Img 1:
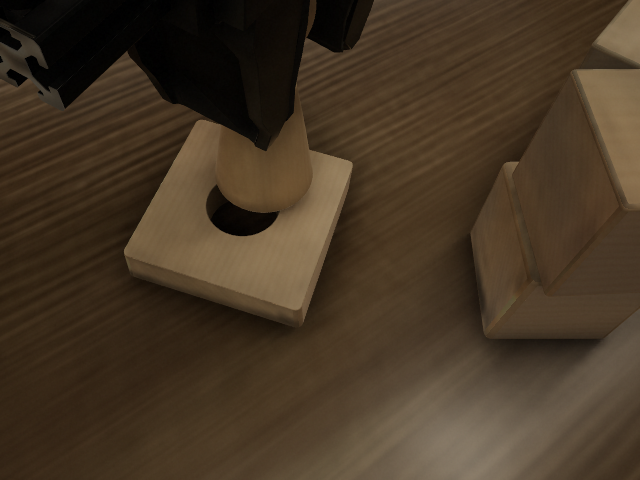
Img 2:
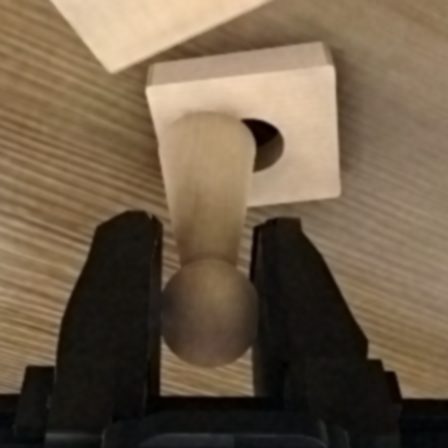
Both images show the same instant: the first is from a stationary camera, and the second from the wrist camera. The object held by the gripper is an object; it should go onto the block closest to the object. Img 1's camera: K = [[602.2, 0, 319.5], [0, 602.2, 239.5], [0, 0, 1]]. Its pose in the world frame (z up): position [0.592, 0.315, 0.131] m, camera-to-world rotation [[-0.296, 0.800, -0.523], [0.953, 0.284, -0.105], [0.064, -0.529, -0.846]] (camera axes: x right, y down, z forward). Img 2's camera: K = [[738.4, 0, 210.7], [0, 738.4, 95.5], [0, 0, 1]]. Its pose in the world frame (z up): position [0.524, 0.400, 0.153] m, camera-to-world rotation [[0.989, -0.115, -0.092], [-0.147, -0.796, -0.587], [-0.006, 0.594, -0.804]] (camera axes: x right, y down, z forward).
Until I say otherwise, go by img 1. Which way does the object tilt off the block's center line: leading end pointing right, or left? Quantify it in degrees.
0°

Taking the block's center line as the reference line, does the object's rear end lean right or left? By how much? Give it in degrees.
0°

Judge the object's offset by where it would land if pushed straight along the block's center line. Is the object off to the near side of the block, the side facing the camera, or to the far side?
far

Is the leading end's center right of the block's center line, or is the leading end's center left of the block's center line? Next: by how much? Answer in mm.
5.3 mm right

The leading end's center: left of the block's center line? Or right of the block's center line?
Right
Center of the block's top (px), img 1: [244, 205]
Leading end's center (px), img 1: [264, 172]
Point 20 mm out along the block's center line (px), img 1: [240, 152]
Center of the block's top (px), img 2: [249, 145]
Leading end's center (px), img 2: [207, 148]
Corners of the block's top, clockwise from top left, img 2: [143, 86], [334, 63], [342, 198], [175, 215]
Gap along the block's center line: 1.0 mm
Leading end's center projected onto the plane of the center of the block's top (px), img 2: [207, 145]
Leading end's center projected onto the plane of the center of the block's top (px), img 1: [264, 175]
